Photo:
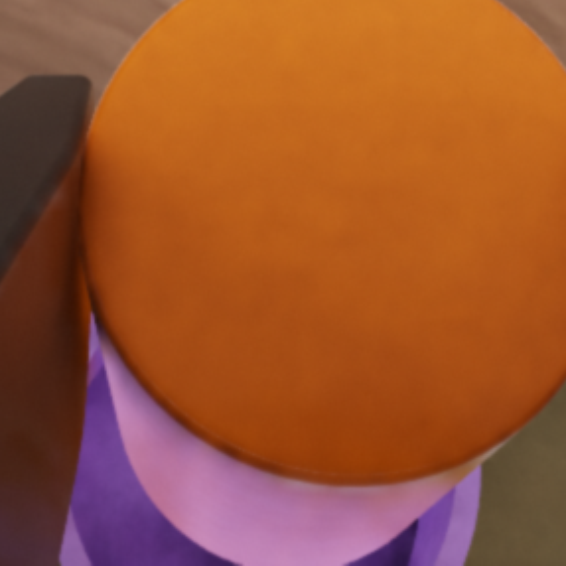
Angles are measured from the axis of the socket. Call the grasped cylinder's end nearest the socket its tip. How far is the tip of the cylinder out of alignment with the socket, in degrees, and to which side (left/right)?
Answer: 5 degrees, right

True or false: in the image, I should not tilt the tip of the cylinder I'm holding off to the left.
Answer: False

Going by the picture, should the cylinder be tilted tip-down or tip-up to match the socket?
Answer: tip-down

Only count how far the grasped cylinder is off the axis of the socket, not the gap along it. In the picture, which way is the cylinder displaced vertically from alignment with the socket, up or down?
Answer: Up

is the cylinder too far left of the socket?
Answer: no

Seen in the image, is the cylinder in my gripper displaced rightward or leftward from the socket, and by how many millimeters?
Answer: Rightward, 1 mm

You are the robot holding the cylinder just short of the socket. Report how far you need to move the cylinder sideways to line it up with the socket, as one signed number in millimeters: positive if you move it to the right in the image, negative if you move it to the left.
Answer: -1 mm
